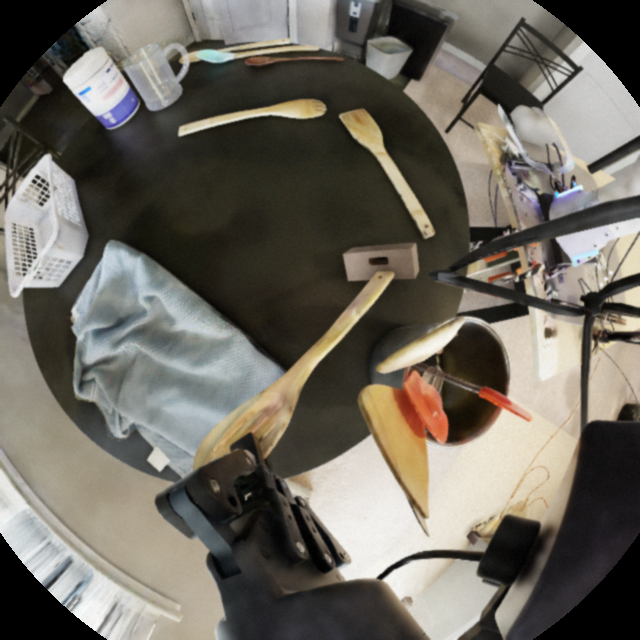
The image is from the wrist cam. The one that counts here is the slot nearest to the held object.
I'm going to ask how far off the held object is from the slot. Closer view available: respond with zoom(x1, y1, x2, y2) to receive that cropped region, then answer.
zoom(330, 230, 430, 330)
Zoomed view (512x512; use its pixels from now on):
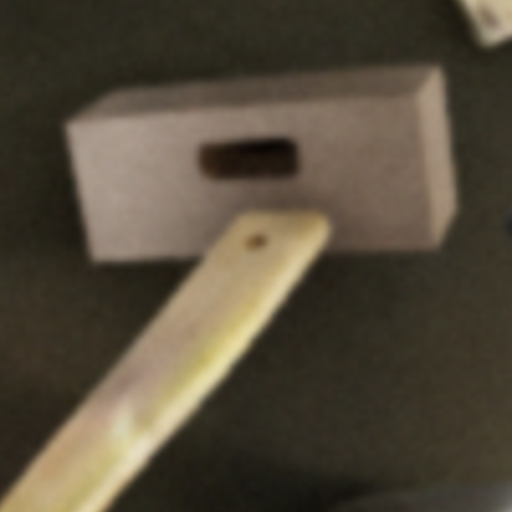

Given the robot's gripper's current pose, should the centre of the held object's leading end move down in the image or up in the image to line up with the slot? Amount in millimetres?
Up, 13 mm

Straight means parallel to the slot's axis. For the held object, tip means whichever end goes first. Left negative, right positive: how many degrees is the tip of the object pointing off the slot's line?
8°

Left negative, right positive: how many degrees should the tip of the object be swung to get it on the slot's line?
-8°

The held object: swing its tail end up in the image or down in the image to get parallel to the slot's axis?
Up

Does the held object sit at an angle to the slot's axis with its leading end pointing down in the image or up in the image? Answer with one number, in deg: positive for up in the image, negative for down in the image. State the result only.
12

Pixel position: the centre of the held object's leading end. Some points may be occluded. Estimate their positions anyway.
(288, 222)

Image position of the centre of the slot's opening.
(248, 159)

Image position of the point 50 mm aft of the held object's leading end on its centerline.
(199, 325)

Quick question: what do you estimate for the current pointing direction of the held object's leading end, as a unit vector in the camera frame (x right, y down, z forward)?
[0.57, -0.58, 0.58]

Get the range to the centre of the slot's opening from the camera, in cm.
34.5 cm

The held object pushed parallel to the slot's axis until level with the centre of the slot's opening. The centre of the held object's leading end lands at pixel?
(292, 217)
